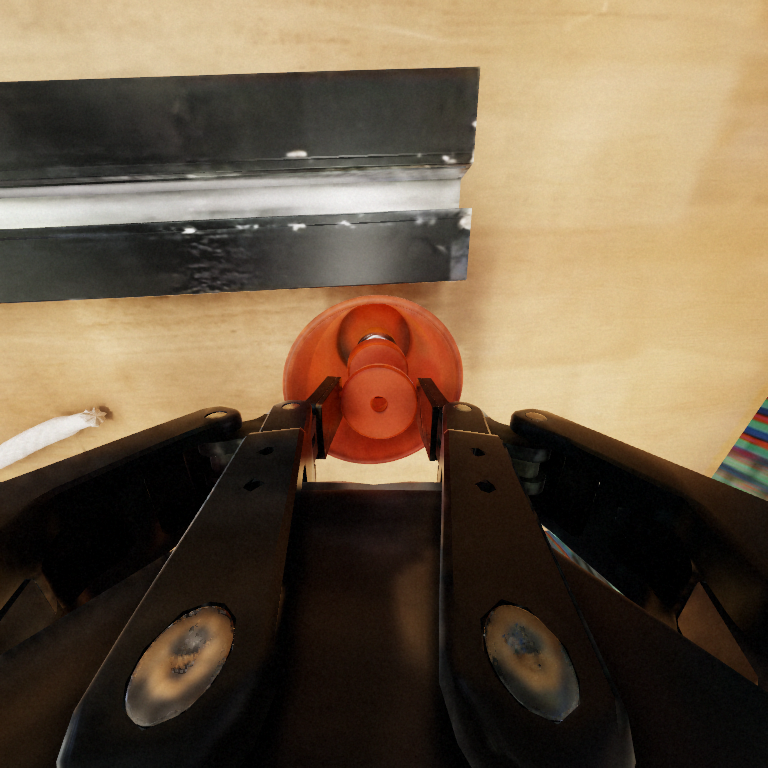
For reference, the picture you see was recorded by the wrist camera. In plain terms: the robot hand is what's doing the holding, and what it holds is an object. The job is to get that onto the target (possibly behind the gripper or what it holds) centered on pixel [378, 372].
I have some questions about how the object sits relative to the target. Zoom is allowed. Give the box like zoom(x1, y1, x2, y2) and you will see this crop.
zoom(290, 280, 450, 440)
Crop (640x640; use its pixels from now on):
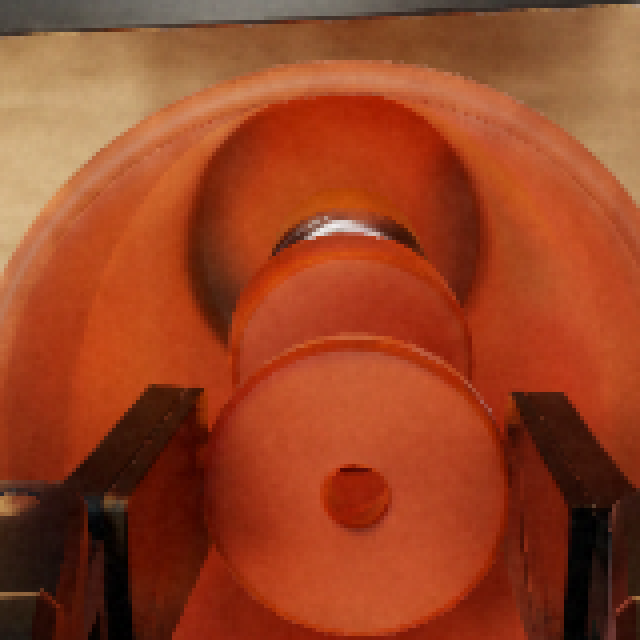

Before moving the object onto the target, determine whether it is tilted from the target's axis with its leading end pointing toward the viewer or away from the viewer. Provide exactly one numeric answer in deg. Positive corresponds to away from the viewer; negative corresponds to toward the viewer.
7

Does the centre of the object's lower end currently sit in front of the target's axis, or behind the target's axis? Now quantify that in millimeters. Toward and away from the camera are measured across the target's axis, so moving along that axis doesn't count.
4 mm behind

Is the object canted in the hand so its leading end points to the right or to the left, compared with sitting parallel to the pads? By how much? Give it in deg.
0 degrees

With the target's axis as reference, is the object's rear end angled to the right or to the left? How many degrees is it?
2 degrees left

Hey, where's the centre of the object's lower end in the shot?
[359, 475]

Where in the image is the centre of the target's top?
[352, 370]

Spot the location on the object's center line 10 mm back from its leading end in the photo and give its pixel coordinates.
[358, 504]

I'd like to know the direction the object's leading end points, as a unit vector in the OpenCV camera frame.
[0.00, -0.28, 0.96]

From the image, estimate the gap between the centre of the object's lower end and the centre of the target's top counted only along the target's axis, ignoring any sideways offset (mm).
27

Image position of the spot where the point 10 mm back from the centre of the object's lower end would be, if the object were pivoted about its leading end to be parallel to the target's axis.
[362, 513]

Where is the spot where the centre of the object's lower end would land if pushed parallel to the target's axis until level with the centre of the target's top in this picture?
[354, 397]
